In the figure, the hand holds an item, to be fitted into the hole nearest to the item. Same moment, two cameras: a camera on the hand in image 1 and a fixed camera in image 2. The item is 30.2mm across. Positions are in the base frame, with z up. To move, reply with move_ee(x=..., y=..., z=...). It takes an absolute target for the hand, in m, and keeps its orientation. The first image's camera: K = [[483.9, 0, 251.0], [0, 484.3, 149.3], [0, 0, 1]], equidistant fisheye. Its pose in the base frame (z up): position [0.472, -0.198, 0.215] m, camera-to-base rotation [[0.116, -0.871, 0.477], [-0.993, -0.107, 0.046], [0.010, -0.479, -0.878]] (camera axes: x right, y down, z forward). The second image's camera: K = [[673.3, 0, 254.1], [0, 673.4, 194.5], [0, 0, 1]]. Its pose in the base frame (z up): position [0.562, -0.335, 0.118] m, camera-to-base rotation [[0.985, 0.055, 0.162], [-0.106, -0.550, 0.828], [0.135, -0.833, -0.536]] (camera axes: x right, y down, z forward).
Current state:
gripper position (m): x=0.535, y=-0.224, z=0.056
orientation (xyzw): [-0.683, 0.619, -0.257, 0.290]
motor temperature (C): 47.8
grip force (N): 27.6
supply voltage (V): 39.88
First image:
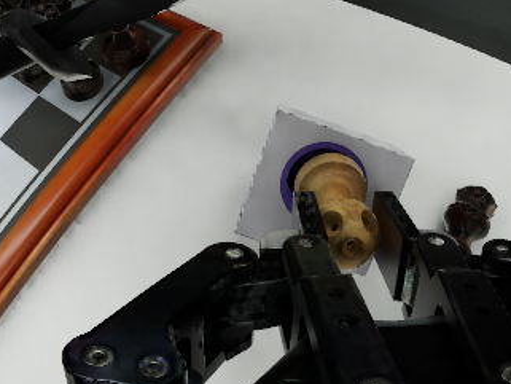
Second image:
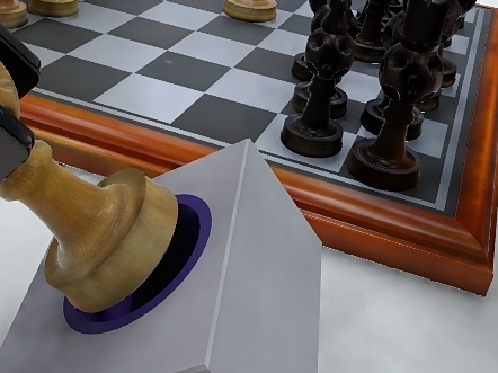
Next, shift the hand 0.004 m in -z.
move_ee(x=0.535, y=-0.224, z=0.052)
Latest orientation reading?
[-0.683, 0.619, -0.257, 0.290]
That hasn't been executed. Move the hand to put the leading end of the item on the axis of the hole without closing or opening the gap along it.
move_ee(x=0.534, y=-0.222, z=0.055)
